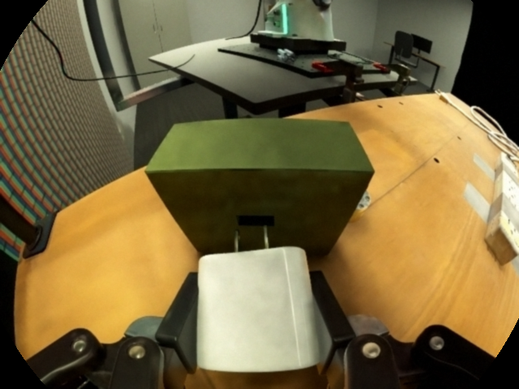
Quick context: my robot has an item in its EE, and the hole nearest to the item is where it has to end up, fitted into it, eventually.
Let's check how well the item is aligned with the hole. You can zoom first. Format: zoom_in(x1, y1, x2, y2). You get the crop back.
zoom_in(150, 180, 300, 330)
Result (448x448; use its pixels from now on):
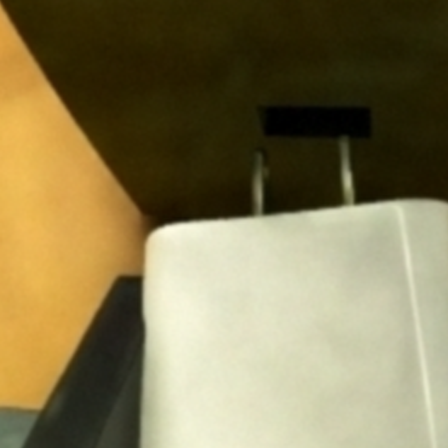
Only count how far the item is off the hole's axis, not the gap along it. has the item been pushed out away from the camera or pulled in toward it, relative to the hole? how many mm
pushed out away from the camera, 5 mm
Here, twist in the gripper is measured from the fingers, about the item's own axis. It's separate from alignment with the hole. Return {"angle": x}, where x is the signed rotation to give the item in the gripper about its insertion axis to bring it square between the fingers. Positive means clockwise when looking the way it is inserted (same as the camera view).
{"angle": 8}
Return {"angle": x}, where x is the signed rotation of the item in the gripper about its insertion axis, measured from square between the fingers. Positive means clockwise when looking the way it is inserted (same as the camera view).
{"angle": -8}
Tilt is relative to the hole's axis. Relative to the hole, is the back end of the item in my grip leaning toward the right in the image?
Yes
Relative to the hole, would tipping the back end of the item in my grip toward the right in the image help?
No
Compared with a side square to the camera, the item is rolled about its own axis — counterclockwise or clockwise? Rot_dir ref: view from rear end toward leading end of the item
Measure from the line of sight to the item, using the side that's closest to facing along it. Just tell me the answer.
counterclockwise
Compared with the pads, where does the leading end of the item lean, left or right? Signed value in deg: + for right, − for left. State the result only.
-2
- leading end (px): (303, 146)
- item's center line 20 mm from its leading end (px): (309, 274)
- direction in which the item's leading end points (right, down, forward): [-0.06, -0.78, 0.62]
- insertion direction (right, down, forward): [0.05, -0.77, 0.64]
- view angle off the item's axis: 61°
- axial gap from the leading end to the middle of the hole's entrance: 0.2 cm
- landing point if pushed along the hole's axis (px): (303, 137)
